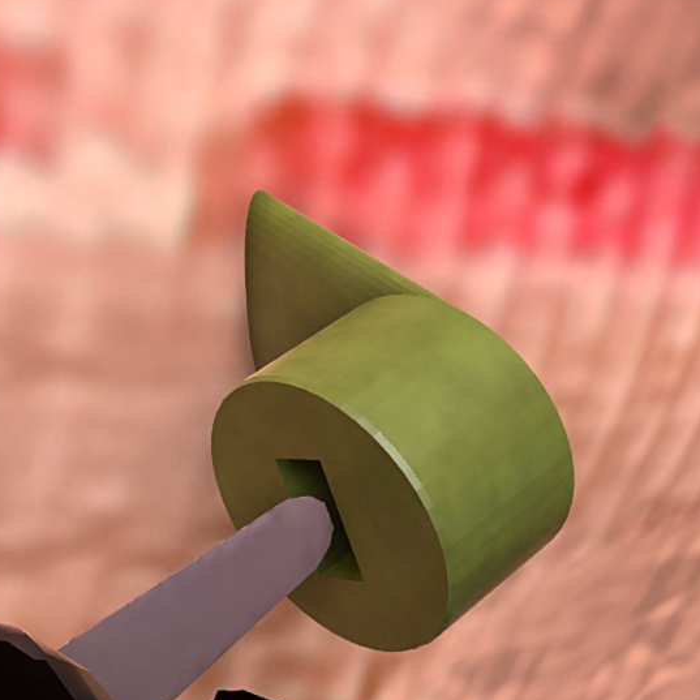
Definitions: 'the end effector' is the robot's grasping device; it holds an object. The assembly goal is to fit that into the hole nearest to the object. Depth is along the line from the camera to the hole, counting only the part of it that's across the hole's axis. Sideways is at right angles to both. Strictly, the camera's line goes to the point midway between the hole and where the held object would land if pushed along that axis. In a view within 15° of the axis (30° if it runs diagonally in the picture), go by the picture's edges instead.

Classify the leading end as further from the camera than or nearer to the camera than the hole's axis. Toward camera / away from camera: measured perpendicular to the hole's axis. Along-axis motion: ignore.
Nearer
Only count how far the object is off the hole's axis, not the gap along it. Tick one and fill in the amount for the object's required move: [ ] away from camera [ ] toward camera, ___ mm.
Away from camera, 5.3 mm
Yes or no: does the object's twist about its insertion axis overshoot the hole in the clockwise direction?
No
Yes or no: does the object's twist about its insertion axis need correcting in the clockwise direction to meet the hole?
Yes
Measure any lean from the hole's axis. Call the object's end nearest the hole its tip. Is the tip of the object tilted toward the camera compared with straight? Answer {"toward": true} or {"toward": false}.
{"toward": true}
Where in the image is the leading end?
(329, 512)
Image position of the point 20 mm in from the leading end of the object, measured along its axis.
(148, 645)
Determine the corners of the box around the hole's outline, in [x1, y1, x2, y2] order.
[273, 455, 365, 586]
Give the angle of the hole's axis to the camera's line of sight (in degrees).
58°
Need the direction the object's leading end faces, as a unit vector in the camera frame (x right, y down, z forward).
[0.79, -0.52, 0.32]
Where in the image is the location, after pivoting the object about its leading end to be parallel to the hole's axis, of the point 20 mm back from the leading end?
(155, 641)
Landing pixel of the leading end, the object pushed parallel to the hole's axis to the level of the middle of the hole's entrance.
(346, 500)
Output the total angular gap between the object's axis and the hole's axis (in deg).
6°
